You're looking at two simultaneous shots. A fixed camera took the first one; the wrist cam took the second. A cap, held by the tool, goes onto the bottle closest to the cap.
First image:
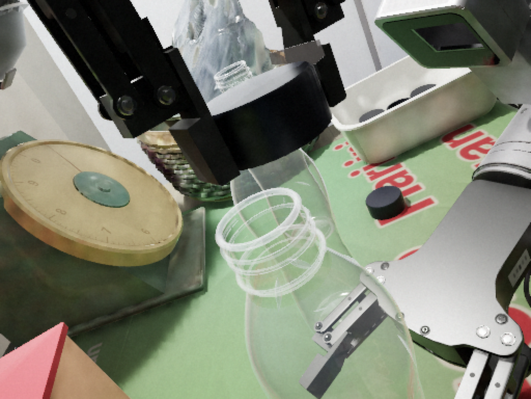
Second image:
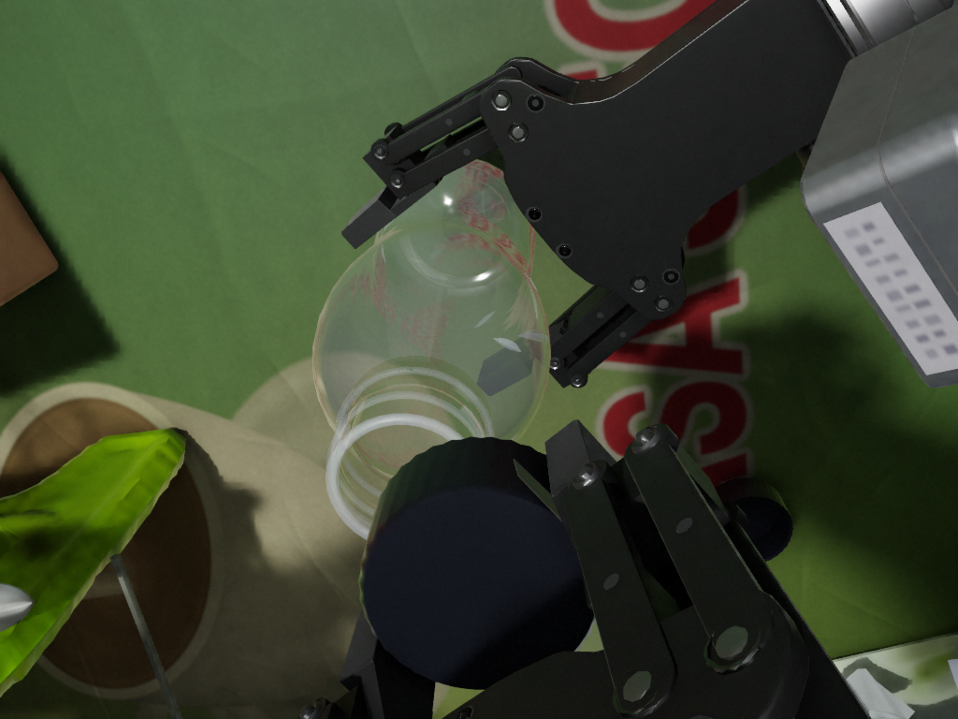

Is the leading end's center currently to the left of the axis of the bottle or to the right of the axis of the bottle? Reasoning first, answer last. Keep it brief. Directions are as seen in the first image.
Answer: Leading end at (273,138), bottle at (255,215)
Gap along the axis ≈ 22.2 mm
Pushed straight on, it lands at (300,192)
Its miss has a component of 50.2 px to the right
Scale that way ≈ 2.85 px/mm
Offset = 50.2 / 2.85 = 17.6 mm
Answer: right

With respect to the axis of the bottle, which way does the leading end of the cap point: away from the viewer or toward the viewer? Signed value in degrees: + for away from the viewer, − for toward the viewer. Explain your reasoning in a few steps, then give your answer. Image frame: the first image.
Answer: If it were straight, the cap would be seen about 69° from end-on
It's seen about 74° from end-on
Its back end leans 74 - 69 = 5° away from the viewer, so its leading end points toward the viewer
Answer: -5

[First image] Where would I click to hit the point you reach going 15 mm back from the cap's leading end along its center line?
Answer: (254,96)

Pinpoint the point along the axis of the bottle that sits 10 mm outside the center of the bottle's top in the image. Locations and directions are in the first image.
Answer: (242,192)

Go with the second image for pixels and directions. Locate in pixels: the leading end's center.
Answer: (482,536)

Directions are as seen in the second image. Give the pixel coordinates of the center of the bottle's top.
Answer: (404,487)

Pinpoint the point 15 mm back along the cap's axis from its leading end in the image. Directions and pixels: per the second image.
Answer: (480,585)

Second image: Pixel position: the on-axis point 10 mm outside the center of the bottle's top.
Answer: (398,515)

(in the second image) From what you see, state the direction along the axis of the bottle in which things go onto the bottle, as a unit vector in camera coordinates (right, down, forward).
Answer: [0.04, -0.41, 0.91]

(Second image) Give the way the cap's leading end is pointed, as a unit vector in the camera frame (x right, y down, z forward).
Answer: [0.02, -0.34, 0.94]

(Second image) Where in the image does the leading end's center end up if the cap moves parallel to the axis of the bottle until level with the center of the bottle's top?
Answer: (486,472)

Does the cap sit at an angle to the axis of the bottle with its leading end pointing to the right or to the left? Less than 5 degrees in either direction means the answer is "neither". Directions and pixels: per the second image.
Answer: neither

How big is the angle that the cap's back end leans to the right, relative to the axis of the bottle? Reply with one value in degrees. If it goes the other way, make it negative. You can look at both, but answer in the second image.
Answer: +1
